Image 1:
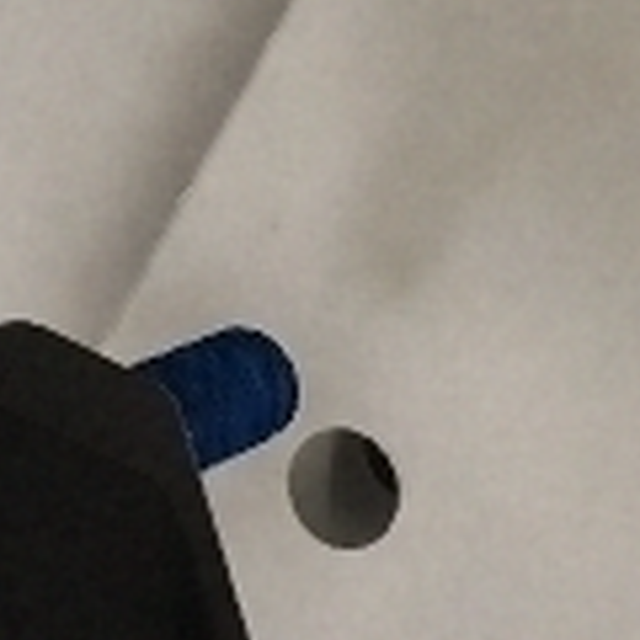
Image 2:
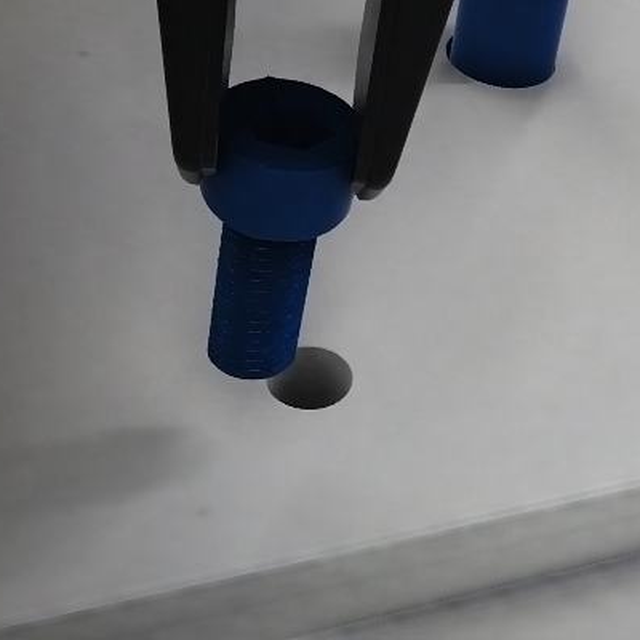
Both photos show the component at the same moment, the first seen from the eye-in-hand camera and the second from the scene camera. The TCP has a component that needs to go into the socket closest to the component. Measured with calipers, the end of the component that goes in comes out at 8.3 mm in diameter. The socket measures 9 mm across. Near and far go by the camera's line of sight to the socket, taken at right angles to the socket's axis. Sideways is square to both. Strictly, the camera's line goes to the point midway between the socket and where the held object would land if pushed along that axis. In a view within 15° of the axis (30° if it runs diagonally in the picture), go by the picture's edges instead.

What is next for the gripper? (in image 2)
Tilt the component's rear end 4° left, pivoting on its leading end. Move the component 5.9 mm right and 8.6 mm farther from the camera. Then push it straight in.
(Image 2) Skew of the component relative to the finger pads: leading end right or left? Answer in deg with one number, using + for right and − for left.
-2
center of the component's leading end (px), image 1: (248, 383)
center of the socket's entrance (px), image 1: (341, 488)
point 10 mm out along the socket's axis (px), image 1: (282, 523)
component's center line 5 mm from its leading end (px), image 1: (209, 400)
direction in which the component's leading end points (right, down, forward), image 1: [0.48, -0.10, 0.87]
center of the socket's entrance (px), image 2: (309, 376)
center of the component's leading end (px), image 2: (251, 351)
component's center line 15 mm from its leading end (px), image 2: (271, 236)
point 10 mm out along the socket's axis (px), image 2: (316, 309)
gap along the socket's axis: 12.2 mm
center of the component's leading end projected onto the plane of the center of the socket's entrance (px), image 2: (245, 436)
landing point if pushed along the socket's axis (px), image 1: (323, 350)
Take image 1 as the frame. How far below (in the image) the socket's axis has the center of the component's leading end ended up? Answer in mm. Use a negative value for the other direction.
-9.7
